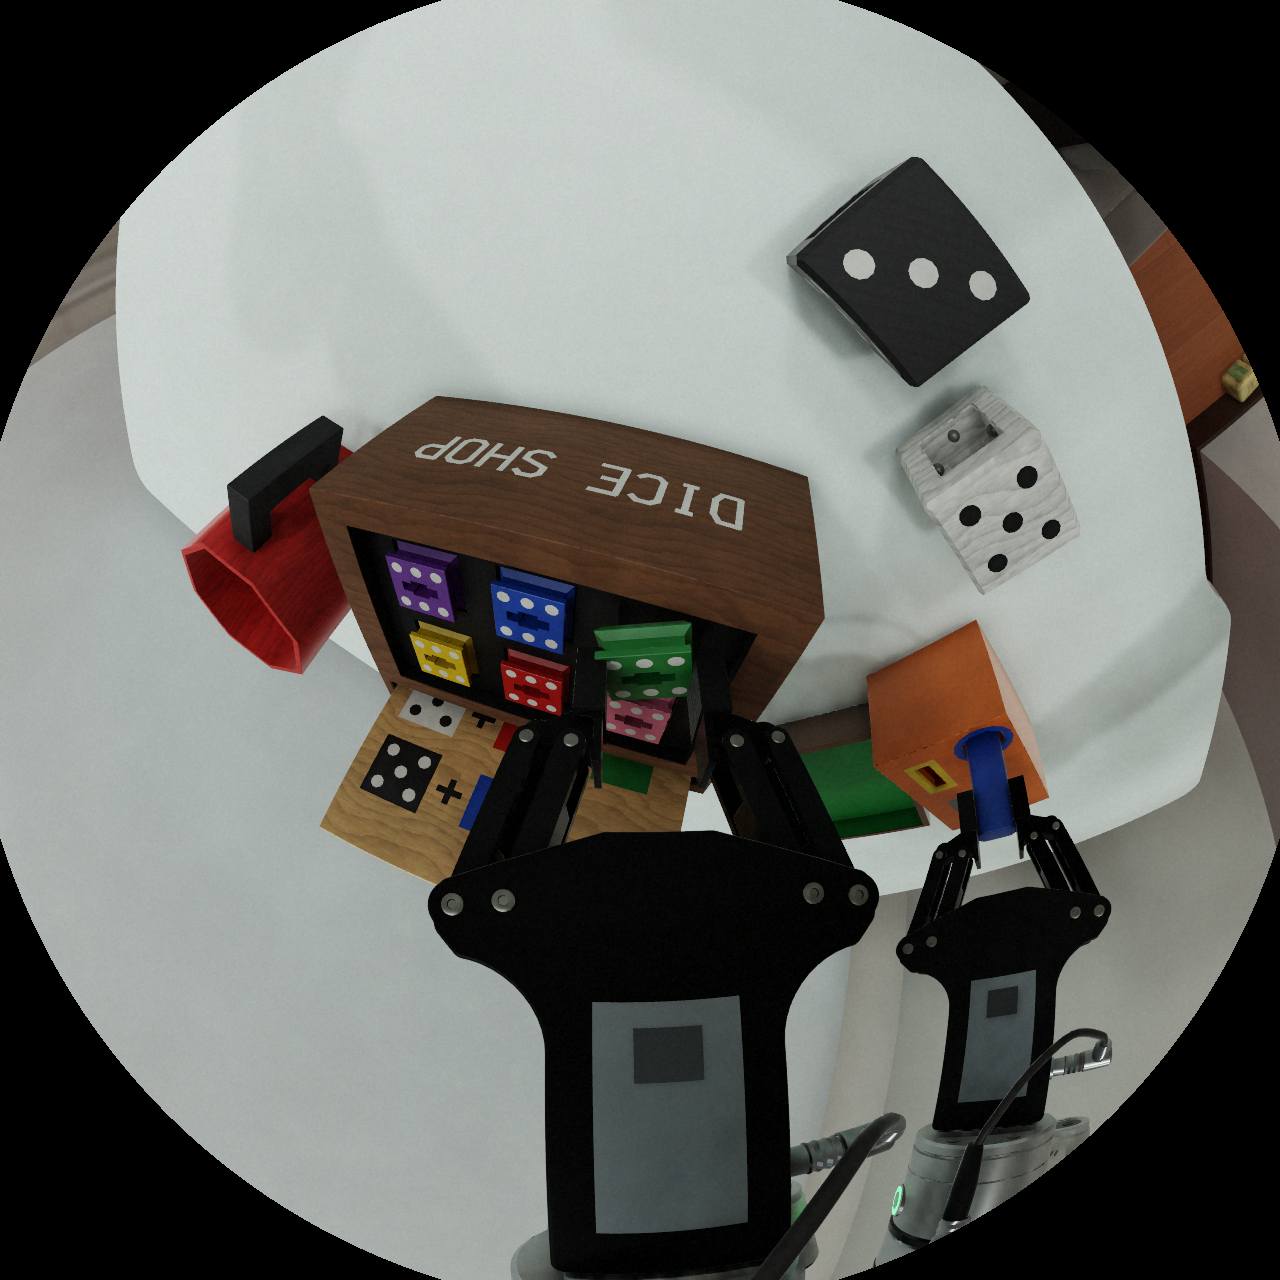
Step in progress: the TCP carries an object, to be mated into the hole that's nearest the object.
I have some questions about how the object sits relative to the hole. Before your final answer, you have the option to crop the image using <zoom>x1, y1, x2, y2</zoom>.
<zoom>540, 480, 790, 730</zoom>
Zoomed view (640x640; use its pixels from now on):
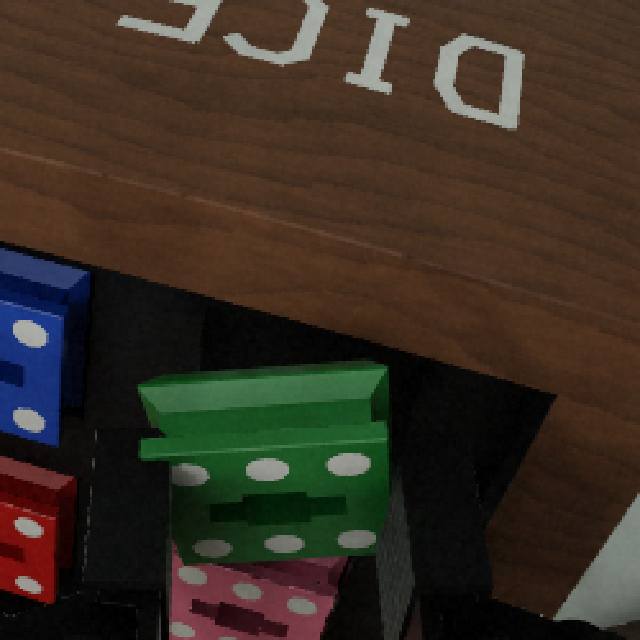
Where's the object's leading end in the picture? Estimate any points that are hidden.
[275, 424]
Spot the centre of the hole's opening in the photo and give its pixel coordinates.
[298, 410]
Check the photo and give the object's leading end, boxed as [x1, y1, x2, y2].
[147, 351, 386, 485]
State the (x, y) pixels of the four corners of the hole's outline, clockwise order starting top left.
[205, 303], [434, 366], [379, 503], [180, 447]
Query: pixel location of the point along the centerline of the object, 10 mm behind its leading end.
[276, 501]
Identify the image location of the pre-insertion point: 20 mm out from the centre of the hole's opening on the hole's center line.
[264, 534]
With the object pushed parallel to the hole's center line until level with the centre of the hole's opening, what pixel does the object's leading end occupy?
[298, 345]
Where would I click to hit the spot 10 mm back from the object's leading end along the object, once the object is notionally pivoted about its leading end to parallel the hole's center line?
[255, 492]
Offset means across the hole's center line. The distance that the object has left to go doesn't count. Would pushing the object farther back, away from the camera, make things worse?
No
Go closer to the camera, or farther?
Farther.
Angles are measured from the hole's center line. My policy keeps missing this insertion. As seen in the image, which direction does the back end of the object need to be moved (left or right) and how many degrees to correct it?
Left, 14 degrees
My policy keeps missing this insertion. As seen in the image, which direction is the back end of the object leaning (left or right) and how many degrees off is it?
Right, 14 degrees
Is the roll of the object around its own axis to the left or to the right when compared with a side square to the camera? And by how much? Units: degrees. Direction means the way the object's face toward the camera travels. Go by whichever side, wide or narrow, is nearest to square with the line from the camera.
6° left
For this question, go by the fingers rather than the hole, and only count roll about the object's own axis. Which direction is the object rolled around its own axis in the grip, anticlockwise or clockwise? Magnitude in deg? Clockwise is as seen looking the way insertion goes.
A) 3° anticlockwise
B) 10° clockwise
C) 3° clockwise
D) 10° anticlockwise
D
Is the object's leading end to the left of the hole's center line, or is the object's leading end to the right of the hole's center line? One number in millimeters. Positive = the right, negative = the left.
-2.3
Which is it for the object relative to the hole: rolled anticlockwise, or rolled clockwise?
Anticlockwise
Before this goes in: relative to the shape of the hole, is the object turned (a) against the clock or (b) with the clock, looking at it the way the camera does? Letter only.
a
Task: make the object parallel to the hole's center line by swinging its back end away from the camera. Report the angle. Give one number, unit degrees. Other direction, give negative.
-6
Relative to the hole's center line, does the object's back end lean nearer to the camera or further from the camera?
Further
